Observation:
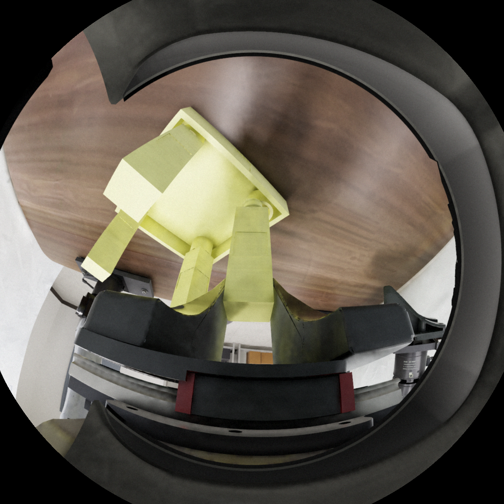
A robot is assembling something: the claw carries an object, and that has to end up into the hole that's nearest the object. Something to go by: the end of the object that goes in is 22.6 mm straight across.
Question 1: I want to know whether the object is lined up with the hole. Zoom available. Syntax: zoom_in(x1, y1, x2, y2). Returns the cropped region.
zoom_in(210, 170, 310, 270)
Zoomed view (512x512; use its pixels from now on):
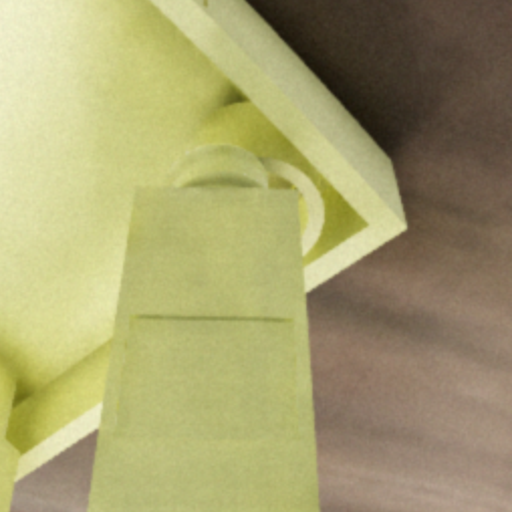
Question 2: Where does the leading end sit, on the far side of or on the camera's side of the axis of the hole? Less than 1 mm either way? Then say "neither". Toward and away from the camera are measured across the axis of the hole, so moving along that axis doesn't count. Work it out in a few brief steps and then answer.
Leading end at (219, 181), hole at (253, 217)
Gap along the axis ≈ 4.1 mm
Pushed straight in, it lands at (219, 171)
Its miss has a component of 46.0 px towards the camera
Scale that way ≈ 3.79 px/mm
Offset = 46.0 / 3.79 = 12.1 mm
So: camera's side
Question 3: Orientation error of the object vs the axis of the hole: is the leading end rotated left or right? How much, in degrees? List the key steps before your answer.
Leading end at (219, 181)
50 mm back along its center line: (213, 335)
If it were straight, that would be at (215, 335)
The difference has a component of 2.1 px left
At about 5.76 px/mm, that's 2.1 / 5.76 = 0.4 mm
Its tail end leans asin(0.4 / 50) = 0° that way
So: 0 degrees
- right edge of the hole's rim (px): (308, 217)
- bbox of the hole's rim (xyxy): [197, 170, 308, 261]
